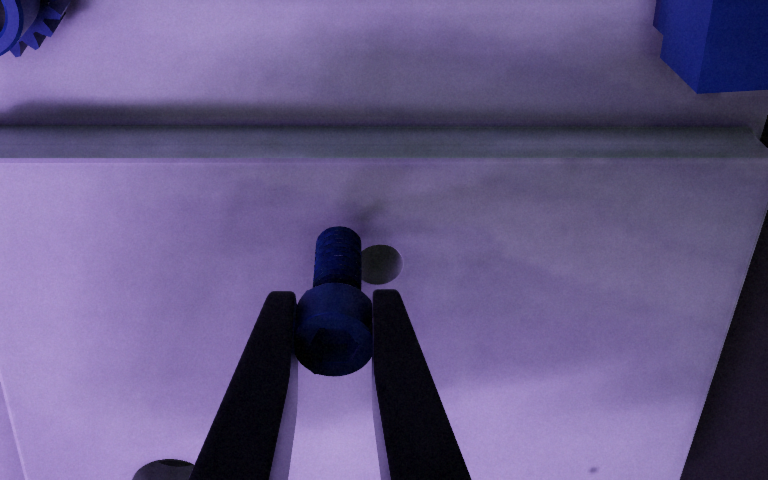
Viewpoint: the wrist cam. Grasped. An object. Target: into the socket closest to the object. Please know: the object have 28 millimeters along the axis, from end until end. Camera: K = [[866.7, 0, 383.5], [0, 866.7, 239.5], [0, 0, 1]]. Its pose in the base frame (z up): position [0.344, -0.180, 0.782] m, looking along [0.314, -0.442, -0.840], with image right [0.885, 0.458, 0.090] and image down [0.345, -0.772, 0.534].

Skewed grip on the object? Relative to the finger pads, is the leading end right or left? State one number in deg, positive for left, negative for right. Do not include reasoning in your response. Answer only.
-1
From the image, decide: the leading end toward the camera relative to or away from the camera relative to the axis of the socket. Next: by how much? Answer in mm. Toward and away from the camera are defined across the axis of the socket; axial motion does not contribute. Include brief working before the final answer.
Leading end at (338, 243), socket at (379, 265)
Gap along the axis ≈ 5.7 mm
Pushed straight in, it lands at (337, 226)
Its miss has a component of 43.1 px toward the camera
Scale that way ≈ 4.47 px/mm
Offset = 43.1 / 4.47 = 9.6 mm
Final answer: toward, 9.6 mm
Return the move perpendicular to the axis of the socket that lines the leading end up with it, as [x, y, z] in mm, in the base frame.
[11.0, -4.5, 0.0]
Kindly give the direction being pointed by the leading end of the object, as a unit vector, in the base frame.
[0.07, 0.04, -1.00]
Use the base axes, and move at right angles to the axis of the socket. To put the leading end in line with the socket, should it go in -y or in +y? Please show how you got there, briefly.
Move right ≈ 6.9 mm, along [0.85, 0.53, 0.00]
Move away from the camera ≈ 9.7 mm, along [0.53, -0.85, 0.00]
y: 6.9 × 0.53 + 9.7 × -0.85 = -4.6 mm
Final answer: -y
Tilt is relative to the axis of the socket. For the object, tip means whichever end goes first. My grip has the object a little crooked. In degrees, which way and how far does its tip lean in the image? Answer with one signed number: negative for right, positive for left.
-4°
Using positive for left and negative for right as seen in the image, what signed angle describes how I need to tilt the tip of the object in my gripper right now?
4°
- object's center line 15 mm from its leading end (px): (336, 292)
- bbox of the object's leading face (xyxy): [316, 223, 361, 262]
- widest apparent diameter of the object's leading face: 45 px
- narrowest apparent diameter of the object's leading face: 38 px
